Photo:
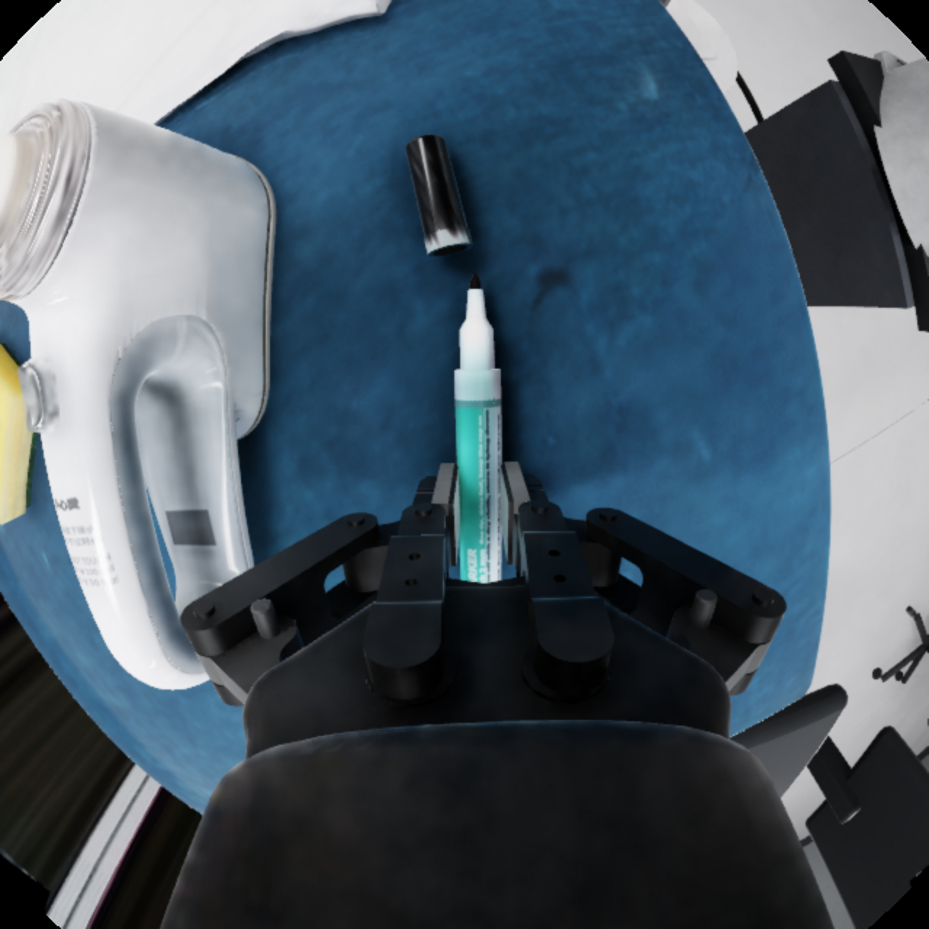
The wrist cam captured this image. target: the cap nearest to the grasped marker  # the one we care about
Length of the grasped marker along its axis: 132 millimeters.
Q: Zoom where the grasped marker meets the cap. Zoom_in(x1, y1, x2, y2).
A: zoom_in(390, 200, 570, 380)
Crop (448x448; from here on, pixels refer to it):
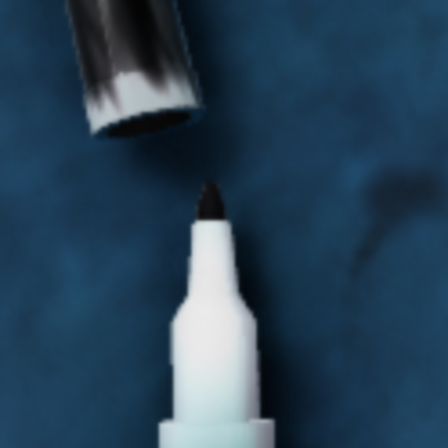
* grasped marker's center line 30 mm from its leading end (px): [215, 392]
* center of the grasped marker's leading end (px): [210, 182]
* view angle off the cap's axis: 78 degrees

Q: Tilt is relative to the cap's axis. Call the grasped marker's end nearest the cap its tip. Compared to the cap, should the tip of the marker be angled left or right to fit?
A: Left.

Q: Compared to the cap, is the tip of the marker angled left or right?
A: Right.
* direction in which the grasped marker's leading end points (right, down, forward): [-0.03, -0.97, -0.25]

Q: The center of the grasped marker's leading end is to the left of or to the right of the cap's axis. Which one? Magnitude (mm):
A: right, 6.5 mm

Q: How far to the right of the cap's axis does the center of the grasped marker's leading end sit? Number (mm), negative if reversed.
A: 6.5
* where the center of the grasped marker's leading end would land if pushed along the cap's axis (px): [194, 115]
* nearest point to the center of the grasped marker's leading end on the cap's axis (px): [164, 192]
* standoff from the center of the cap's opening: 10.1 mm
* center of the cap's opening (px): [149, 124]
